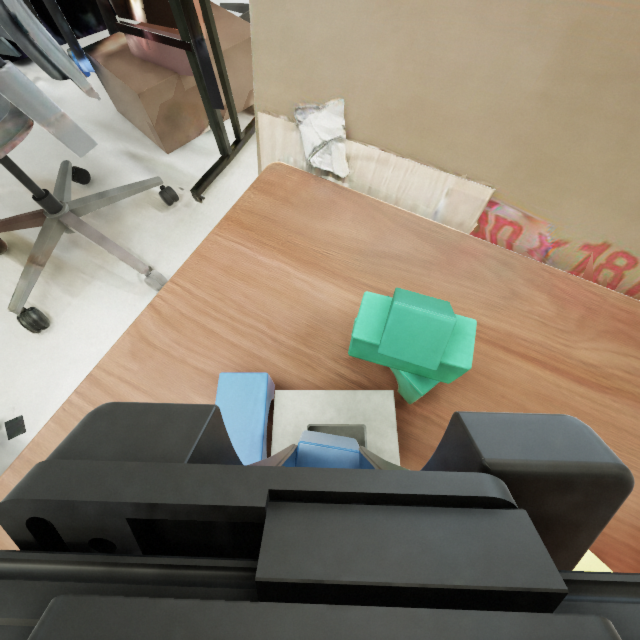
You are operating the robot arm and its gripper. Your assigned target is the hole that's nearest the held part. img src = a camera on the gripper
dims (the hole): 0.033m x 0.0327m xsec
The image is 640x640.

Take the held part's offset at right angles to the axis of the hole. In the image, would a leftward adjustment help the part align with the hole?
No

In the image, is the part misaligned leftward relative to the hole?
Yes

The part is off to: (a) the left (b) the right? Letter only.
a

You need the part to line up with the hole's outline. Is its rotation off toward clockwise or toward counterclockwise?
It's off toward clockwise.

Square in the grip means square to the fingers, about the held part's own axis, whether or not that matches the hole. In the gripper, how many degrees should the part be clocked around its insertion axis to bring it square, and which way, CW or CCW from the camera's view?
8° CCW

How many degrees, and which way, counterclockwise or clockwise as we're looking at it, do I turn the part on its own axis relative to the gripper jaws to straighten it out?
8 degrees counterclockwise

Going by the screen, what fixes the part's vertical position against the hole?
Bring it higher

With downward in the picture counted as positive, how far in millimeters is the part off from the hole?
+3.2 mm

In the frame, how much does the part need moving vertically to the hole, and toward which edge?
3.2 mm, toward the top edge

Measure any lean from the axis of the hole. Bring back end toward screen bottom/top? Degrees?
Toward screen top, 15°
